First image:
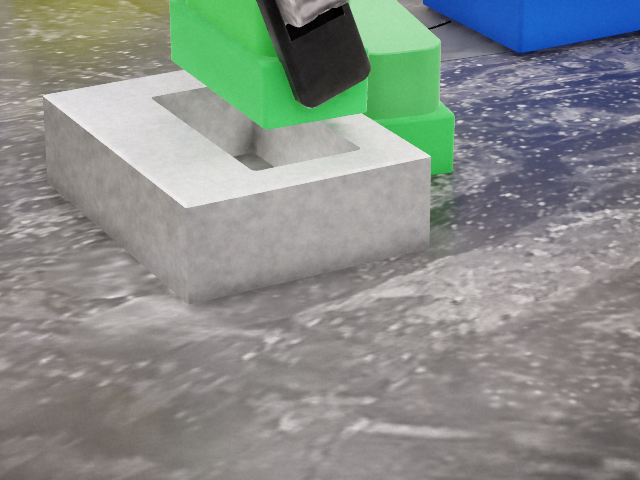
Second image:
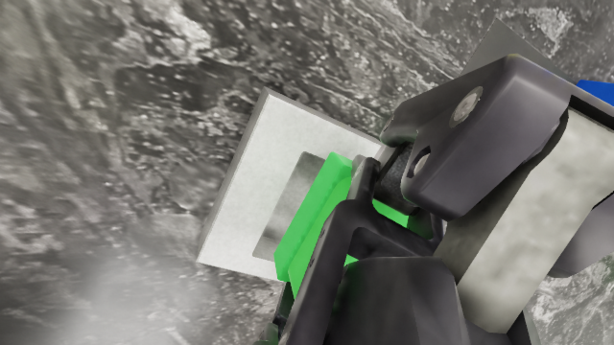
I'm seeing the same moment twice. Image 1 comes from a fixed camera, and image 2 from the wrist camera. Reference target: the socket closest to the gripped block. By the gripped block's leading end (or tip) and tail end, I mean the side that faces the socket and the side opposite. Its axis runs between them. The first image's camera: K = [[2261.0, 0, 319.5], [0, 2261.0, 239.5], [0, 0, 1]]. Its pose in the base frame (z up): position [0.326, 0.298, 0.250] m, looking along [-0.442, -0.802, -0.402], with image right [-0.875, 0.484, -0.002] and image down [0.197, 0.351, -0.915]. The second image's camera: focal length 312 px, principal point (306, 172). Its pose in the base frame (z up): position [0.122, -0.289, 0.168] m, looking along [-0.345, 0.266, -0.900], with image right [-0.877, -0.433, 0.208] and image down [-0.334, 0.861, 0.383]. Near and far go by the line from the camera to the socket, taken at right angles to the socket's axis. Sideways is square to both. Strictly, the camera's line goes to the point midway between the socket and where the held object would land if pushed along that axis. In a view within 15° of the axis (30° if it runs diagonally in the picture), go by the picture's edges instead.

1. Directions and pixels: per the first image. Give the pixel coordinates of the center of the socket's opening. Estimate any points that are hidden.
(252, 122)

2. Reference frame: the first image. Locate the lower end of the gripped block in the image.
(266, 85)

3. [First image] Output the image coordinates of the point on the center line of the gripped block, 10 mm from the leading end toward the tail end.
(266, 51)

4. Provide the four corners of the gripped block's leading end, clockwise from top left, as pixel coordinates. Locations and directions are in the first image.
(169, 59), (267, 44), (368, 112), (265, 130)

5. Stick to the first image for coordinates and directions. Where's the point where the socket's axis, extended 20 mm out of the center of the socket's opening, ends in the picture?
(251, 54)

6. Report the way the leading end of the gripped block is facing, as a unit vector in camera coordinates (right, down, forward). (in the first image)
[-0.01, 0.91, 0.40]

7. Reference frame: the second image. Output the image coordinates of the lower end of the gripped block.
(326, 215)

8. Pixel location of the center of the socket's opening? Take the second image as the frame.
(303, 215)

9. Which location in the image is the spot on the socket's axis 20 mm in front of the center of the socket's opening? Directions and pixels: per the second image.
(312, 236)

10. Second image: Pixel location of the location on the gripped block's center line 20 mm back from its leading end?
(338, 238)

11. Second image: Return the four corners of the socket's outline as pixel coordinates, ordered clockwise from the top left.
(302, 150), (358, 173), (304, 270), (250, 256)

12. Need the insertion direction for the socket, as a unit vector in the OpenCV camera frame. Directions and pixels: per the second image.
[-0.21, -0.38, 0.90]

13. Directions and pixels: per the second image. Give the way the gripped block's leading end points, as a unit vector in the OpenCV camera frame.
[-0.21, -0.39, 0.90]

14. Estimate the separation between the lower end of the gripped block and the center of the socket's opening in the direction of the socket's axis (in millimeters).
7.3

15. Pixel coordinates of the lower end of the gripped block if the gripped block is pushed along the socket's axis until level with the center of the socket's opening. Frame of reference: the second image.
(323, 208)

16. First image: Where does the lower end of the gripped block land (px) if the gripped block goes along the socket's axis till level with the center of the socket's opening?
(266, 109)

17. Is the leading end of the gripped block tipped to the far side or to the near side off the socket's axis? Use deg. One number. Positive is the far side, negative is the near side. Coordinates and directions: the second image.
-1

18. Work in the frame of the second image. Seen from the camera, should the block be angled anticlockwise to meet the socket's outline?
Yes

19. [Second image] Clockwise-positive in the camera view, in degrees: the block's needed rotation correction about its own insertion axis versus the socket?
-2°

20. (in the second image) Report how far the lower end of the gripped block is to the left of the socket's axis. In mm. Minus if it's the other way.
-10.7

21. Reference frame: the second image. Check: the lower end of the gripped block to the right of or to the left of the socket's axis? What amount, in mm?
10.7 mm right
